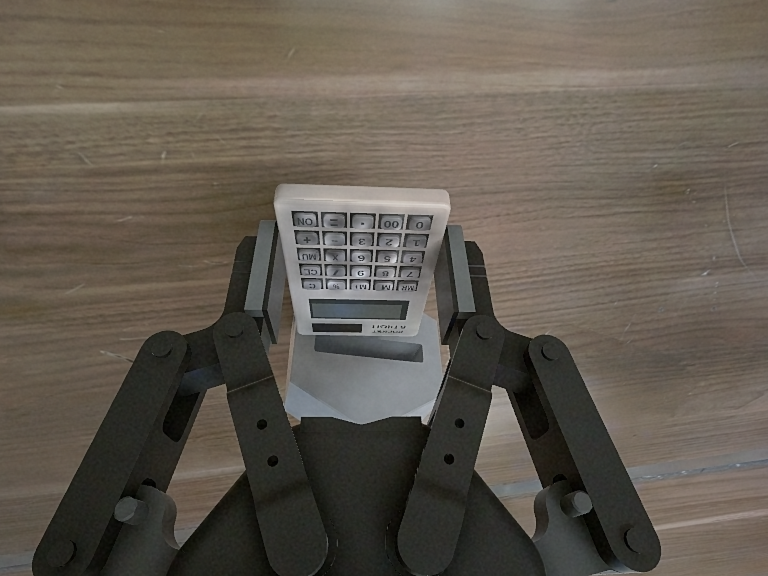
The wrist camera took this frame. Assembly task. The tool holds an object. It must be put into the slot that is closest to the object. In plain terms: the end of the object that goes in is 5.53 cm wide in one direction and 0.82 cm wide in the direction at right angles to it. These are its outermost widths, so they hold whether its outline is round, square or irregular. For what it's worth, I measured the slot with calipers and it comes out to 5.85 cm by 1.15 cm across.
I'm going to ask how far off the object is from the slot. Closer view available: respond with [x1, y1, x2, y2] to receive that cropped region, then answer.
[190, 110, 500, 420]
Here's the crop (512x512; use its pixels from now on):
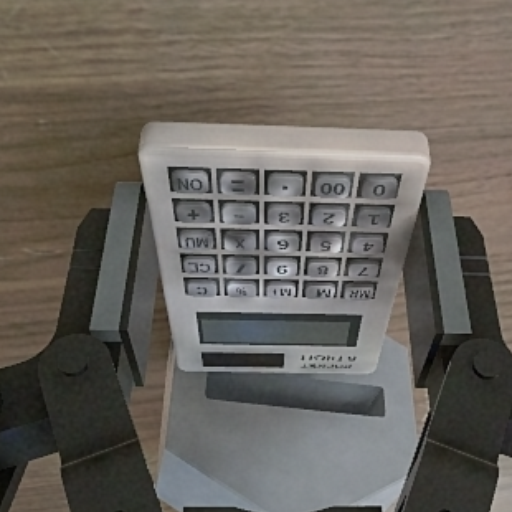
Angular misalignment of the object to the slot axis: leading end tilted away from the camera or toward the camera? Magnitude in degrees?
away, 7°
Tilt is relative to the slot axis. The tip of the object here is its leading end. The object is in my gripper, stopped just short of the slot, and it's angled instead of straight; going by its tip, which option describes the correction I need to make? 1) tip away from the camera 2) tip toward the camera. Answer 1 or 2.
2
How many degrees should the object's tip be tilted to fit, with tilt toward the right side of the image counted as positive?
-9°
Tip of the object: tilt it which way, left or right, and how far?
9° to the left
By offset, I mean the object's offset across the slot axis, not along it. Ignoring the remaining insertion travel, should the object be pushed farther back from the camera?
Yes.
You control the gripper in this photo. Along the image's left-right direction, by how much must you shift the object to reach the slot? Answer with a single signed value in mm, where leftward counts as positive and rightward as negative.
-9.3 mm
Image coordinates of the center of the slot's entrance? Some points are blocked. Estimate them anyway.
x=297, y=392
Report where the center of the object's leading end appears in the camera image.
x=277, y=361
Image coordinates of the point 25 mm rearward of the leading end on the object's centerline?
x=279, y=314
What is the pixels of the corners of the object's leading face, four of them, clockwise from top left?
x=181, y=348, x=372, y=351, x=373, y=375, x=179, y=372
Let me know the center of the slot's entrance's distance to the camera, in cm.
23.9 cm
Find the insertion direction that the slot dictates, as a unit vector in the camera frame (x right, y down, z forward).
[-0.25, 0.58, 0.77]
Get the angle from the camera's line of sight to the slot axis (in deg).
32°
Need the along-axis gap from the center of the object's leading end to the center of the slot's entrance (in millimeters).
27.0 mm
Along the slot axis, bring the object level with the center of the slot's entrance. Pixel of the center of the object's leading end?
x=259, y=406
